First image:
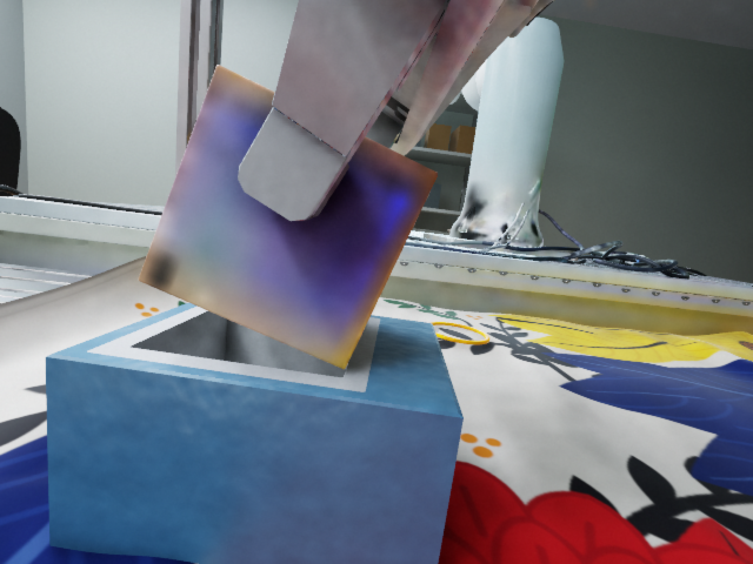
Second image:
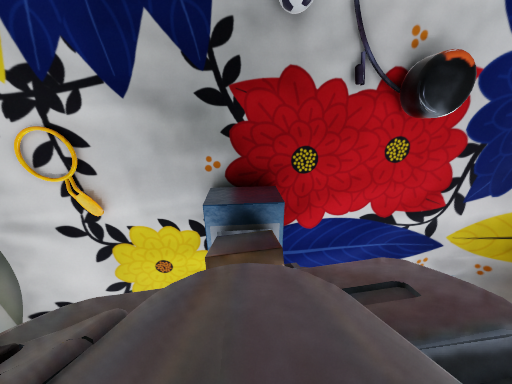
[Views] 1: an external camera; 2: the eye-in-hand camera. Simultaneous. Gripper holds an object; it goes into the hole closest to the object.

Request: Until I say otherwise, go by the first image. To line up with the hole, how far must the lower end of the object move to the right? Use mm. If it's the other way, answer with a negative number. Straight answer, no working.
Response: 0.6
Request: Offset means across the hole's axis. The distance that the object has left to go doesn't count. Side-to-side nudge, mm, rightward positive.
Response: 0.6 mm
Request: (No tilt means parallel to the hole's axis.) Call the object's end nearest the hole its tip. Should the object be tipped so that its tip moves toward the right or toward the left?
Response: Its tip should move toward the right.
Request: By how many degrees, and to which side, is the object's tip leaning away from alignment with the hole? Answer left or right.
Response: 17 degrees, left
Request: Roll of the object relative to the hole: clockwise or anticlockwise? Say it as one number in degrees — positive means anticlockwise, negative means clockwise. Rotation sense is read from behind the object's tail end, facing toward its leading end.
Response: 5
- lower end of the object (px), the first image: [272, 302]
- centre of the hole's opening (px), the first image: [271, 330]
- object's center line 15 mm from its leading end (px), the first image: [289, 262]
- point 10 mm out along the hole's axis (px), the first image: [274, 303]
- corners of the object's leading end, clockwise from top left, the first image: [136, 280], [225, 257], [354, 314], [344, 370]
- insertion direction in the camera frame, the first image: [-0.12, 0.98, 0.16]
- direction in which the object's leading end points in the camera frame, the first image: [-0.42, 0.89, 0.15]
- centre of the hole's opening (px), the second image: [246, 253]
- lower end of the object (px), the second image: [247, 260]
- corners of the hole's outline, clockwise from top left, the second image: [216, 231], [273, 228], [272, 273], [220, 276]
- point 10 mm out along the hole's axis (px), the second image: [246, 259]
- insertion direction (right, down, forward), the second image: [-0.08, -0.34, 0.94]
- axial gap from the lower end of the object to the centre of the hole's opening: 10.6 mm
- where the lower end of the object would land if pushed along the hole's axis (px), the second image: [247, 253]
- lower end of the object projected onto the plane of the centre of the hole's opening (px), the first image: [270, 331]
